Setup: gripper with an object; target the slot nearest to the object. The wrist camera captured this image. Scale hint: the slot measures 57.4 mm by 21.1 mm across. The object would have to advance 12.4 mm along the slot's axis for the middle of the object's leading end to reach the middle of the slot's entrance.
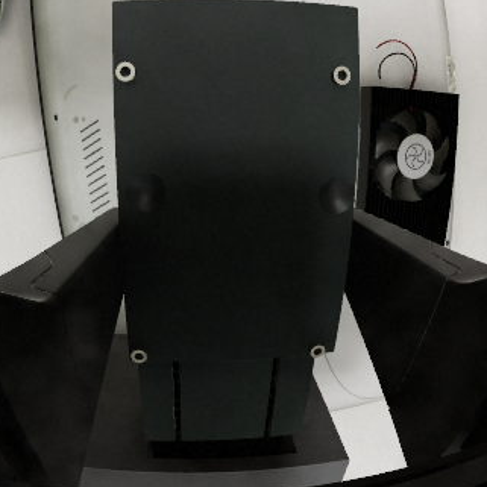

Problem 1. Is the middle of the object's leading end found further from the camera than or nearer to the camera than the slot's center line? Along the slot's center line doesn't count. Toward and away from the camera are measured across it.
nearer

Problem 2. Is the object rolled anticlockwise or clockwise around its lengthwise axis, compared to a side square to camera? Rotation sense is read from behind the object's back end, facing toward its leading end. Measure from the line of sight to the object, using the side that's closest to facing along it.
anticlockwise

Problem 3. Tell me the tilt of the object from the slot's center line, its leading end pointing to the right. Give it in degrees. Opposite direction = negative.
0.8

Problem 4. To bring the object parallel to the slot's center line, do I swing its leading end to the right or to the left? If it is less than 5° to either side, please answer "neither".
neither

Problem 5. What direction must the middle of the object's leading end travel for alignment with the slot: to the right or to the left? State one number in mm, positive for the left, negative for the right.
-0.3

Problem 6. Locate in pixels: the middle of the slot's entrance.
[221, 439]

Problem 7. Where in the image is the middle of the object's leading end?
[221, 421]

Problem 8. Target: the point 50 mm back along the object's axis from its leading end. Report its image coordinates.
[226, 310]

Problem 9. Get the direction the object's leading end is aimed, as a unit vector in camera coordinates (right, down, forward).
[0.01, 0.98, 0.22]

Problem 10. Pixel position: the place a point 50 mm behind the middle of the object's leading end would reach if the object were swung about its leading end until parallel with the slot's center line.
[229, 309]

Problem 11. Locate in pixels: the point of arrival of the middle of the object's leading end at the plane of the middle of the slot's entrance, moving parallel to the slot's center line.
[220, 442]
